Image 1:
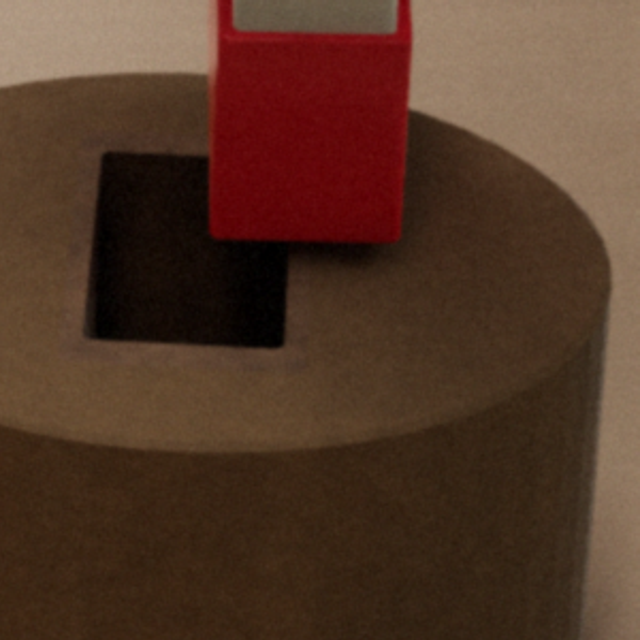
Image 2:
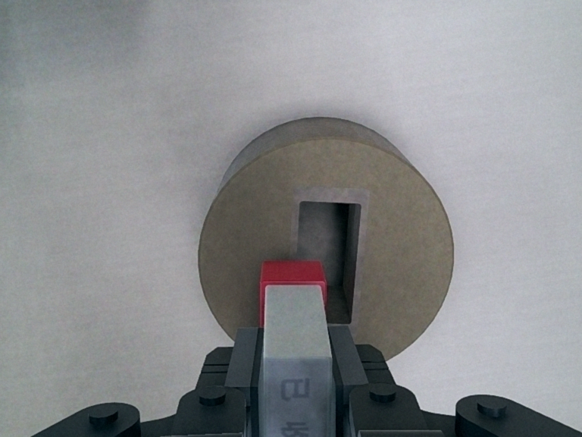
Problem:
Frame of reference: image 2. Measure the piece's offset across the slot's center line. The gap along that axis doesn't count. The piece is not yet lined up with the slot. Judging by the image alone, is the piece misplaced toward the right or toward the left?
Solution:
Toward the left
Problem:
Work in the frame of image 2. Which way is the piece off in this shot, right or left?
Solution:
It's off to the left.
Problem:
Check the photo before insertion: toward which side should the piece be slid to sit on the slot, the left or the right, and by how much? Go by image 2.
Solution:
The right, 12 mm
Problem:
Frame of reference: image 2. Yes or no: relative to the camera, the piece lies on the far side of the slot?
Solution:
Yes
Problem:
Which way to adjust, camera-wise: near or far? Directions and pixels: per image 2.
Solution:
Near.
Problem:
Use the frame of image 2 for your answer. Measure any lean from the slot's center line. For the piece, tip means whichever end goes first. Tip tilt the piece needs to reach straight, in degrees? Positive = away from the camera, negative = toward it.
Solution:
-7°
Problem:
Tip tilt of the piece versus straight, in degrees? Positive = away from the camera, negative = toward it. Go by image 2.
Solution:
+7°
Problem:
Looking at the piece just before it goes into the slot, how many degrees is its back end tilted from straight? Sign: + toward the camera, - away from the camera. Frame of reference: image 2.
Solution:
+7°
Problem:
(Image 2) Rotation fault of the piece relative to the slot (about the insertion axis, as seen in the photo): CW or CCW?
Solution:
CCW
